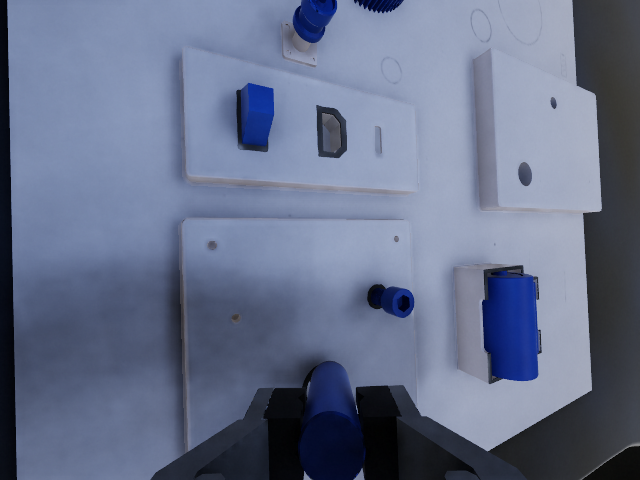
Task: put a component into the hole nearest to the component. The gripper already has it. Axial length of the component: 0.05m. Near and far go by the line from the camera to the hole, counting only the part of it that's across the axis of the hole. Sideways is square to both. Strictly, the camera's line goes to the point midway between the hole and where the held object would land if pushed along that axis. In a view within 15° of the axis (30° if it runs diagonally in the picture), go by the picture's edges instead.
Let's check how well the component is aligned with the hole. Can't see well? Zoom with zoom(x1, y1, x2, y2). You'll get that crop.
zoom(230, 210, 500, 480)
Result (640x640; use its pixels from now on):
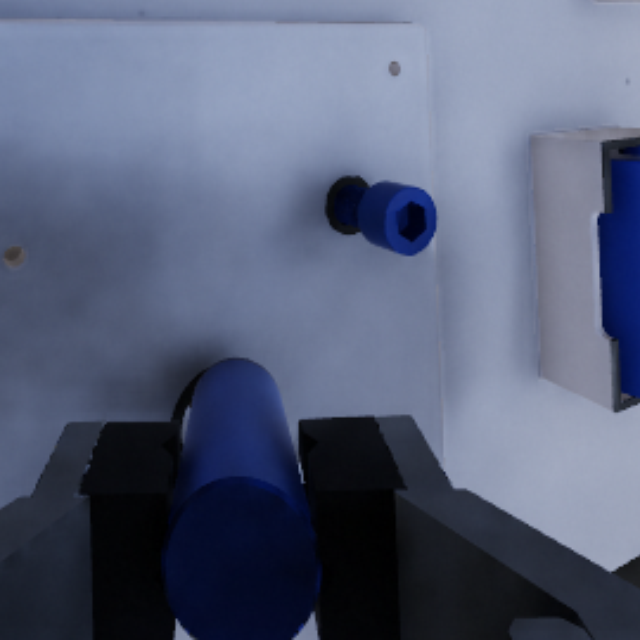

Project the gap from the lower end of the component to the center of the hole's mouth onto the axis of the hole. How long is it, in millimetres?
6.9 mm

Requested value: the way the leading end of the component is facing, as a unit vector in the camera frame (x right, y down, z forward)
[0.03, 0.21, 0.98]

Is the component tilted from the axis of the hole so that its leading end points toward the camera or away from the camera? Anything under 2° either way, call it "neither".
Away

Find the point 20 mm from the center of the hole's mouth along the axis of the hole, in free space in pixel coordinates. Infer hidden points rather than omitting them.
(276, 484)

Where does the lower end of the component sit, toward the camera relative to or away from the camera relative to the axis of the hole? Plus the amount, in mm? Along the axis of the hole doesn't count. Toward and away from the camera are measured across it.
Toward, 5.4 mm

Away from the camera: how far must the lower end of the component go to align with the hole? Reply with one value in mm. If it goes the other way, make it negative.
5.4

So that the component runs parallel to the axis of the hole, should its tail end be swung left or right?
Right

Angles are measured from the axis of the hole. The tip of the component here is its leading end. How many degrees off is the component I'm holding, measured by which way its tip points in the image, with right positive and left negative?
13°

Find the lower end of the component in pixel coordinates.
(237, 404)

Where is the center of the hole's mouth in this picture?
(222, 422)

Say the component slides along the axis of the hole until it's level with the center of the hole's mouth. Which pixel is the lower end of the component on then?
(220, 387)

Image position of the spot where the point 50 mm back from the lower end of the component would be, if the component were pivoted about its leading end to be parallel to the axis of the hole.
(450, 625)

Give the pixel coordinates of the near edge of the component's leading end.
(208, 367)

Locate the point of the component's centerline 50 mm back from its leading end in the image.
(241, 566)
